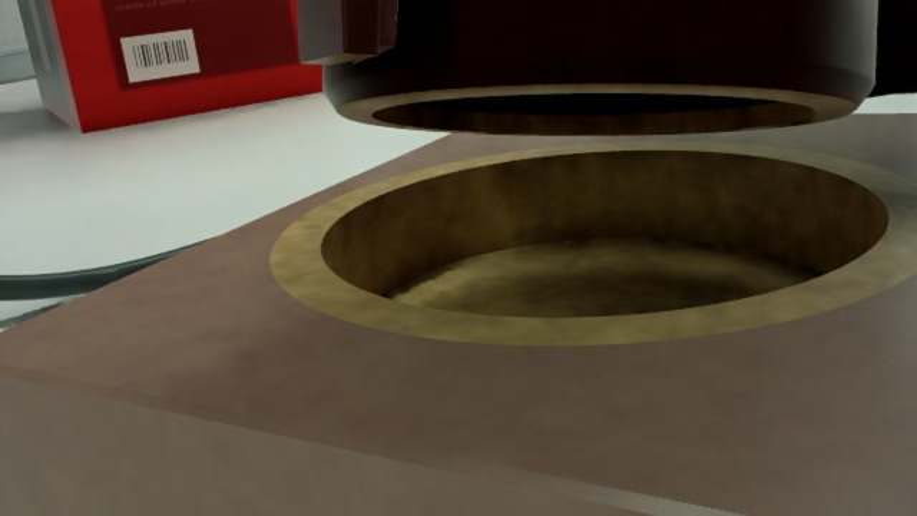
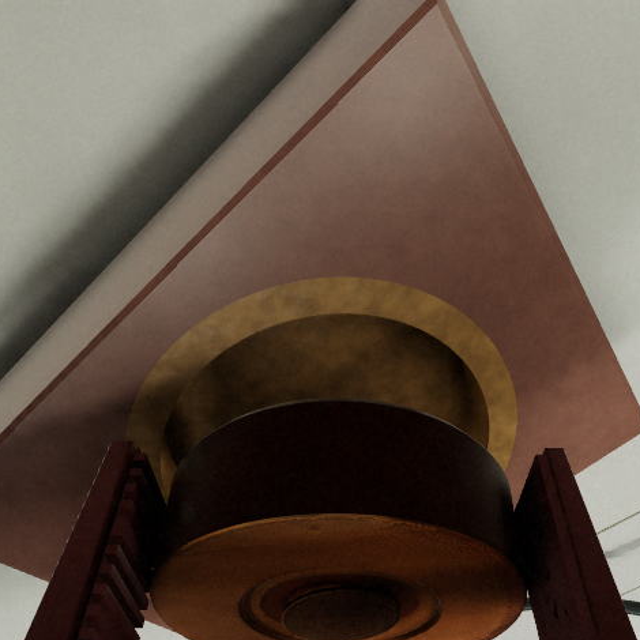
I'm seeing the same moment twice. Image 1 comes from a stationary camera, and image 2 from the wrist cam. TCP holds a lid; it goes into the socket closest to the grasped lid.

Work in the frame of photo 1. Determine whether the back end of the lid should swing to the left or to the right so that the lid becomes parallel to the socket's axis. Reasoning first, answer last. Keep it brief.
Leading end at (586, 118)
10 mm back along its center line: (588, 52)
If it were straight, that would be at (583, 52)
The difference has a component of 4.6 px to the right
At about 6.71 px/mm, that's 4.6 / 6.71 = 0.7 mm
Its back end leans asin(0.7 / 10) = 4° that way, so its leading end points to the left
Answer: left
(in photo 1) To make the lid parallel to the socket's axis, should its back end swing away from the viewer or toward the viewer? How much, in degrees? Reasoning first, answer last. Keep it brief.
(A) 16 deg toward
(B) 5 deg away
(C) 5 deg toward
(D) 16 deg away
If it were straight, the lid would be seen about 79° from end-on
It's seen about 95° from end-on
Its back end leans 95 - 79 = 16° away from the viewer, so its leading end points toward the viewer
Answer: A
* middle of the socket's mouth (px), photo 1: (590, 211)
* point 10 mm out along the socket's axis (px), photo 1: (587, 149)
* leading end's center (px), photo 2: (344, 506)
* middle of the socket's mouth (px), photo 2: (334, 468)
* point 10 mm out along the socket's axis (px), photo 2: (340, 494)
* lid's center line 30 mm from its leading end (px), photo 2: (342, 621)
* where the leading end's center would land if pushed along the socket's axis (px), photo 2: (334, 467)
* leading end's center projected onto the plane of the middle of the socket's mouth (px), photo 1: (592, 212)
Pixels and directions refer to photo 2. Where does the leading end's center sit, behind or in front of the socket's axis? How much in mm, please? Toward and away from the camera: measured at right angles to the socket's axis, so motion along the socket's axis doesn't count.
in front, 0.3 mm
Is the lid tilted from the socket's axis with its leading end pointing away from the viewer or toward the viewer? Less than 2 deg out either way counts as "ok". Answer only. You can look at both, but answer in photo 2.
toward
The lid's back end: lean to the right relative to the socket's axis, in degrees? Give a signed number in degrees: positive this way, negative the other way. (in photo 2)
-13
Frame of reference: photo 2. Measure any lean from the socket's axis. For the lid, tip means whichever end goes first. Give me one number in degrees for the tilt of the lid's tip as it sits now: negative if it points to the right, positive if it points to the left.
-13°
